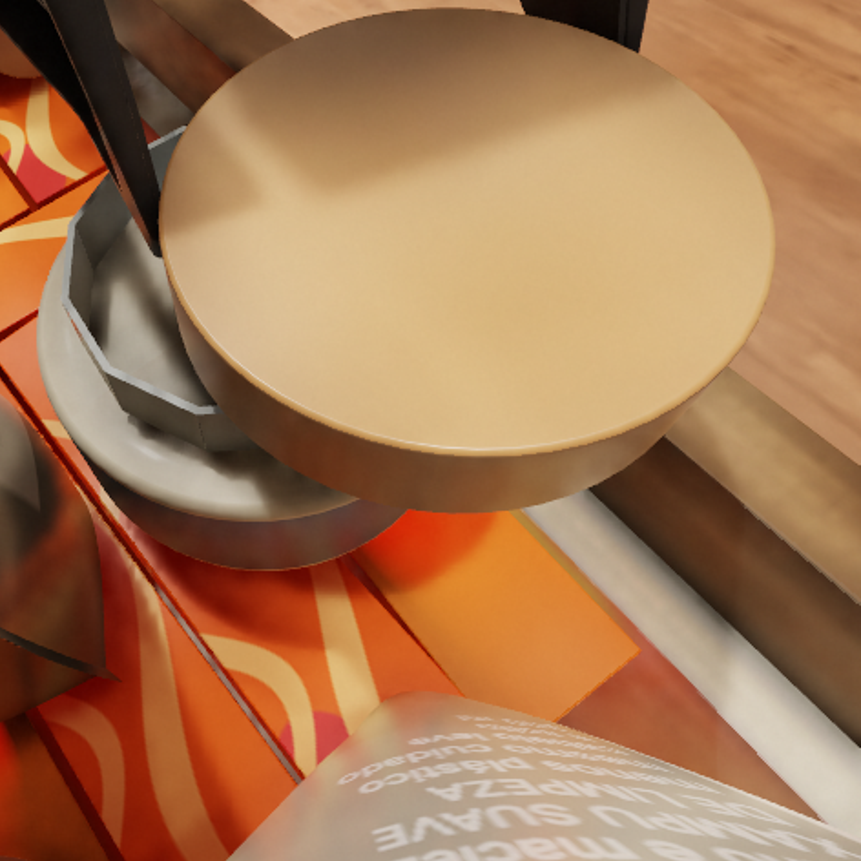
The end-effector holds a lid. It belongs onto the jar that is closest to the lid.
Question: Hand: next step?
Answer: Shift the lid 29.4 mm left and 12.7 mm to the far side. Then guide it straight on.

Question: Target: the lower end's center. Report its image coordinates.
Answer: (420, 270)

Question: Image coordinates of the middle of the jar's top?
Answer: (242, 244)

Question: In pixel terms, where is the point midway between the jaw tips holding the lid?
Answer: (393, 175)

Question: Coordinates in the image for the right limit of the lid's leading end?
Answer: (701, 277)

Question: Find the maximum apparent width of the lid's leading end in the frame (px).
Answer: 534 px

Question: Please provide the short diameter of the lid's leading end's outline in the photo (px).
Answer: 412 px

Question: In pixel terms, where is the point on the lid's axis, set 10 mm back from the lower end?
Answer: (429, 229)

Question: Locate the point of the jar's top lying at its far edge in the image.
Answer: (257, 112)

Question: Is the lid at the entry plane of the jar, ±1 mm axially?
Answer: No

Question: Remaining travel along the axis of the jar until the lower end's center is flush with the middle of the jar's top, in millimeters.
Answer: 10.7 mm

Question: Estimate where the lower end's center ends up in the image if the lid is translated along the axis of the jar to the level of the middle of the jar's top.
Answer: (411, 308)

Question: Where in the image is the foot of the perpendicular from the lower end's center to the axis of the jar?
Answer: (238, 205)

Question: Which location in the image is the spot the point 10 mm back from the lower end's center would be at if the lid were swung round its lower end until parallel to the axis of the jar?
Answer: (429, 229)
